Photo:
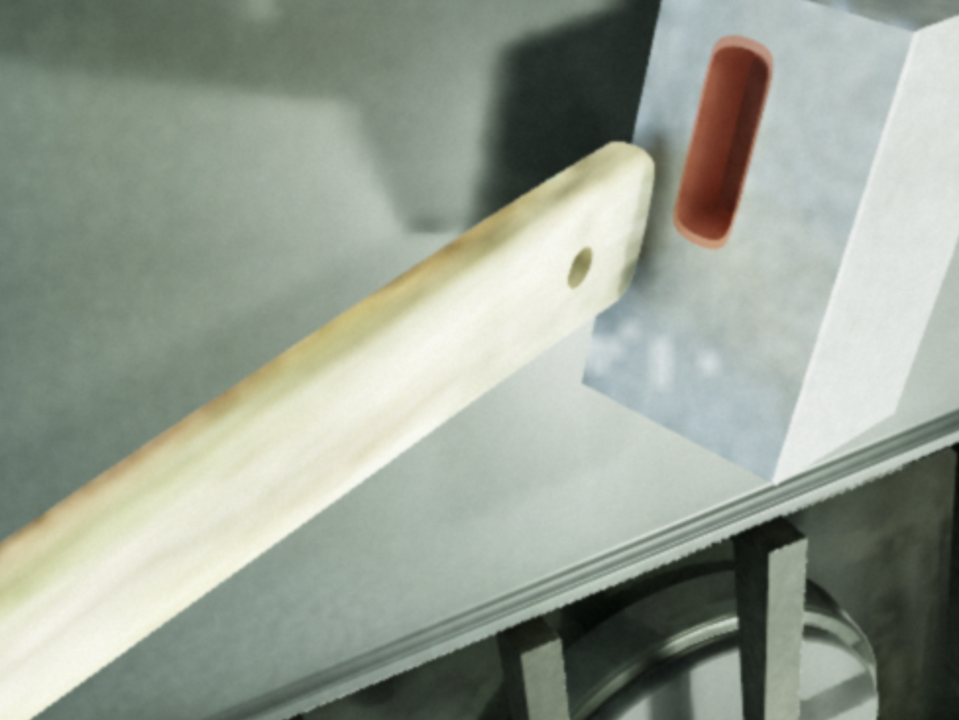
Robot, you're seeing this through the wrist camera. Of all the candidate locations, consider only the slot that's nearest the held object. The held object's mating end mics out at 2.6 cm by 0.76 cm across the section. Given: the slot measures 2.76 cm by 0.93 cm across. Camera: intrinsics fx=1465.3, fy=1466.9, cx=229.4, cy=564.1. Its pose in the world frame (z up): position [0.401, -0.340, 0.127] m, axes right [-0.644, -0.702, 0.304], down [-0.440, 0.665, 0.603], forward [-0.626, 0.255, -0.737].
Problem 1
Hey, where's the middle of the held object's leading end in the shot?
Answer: (628, 213)
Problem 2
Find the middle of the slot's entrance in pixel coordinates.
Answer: (721, 145)
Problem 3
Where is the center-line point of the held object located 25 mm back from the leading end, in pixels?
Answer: (543, 275)
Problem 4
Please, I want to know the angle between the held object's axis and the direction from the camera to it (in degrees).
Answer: 34
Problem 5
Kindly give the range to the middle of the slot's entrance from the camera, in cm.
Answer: 22.8 cm
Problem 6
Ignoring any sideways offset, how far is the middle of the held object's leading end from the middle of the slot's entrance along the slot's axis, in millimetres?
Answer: 2 mm
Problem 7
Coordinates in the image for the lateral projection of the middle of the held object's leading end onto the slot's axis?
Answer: (712, 149)
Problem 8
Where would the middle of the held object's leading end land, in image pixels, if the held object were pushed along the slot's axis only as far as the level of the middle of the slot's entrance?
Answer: (636, 210)
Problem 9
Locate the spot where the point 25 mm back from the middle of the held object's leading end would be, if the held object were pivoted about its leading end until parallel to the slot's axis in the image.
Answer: (520, 257)
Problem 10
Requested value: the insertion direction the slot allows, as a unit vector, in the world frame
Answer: [-0.65, -0.65, -0.38]
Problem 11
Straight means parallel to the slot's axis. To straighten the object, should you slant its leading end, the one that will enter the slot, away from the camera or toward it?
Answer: toward
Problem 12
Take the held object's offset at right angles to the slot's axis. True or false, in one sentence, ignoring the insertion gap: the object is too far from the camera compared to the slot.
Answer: True, it is too far from the camera.
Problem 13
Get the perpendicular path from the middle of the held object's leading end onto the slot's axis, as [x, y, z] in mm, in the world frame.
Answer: [6.9, -12.9, 10.3]
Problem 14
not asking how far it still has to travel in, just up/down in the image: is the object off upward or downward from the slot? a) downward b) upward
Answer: a
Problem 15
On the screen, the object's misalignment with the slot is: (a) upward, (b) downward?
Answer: (b) downward
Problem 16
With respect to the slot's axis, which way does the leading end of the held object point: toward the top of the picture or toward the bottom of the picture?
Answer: up
